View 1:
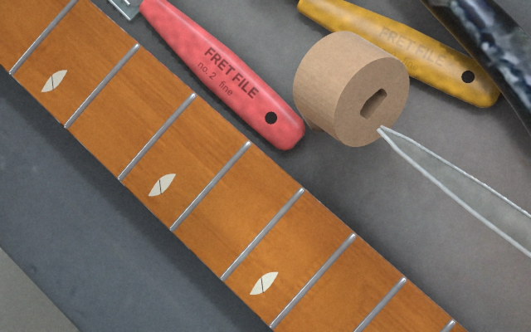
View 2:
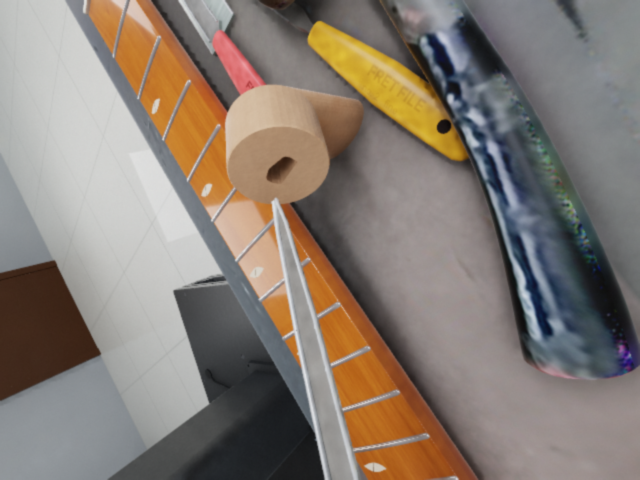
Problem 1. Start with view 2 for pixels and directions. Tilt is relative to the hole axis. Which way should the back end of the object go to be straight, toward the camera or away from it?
Toward the camera, by 3°.

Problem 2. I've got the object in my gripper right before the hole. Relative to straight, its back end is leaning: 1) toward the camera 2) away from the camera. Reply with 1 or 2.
2

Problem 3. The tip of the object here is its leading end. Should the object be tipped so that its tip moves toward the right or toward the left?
Its tip should move toward the right.

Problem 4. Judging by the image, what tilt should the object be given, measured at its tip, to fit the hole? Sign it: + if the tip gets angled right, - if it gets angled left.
4°

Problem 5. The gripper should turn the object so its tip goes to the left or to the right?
So the tip goes to the right.

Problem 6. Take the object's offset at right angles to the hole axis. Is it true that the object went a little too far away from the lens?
Yes

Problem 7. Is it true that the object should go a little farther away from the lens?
No

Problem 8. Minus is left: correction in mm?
3.1 mm

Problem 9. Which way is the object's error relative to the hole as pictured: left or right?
Left

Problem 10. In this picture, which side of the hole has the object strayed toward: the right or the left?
It has strayed toward the left.
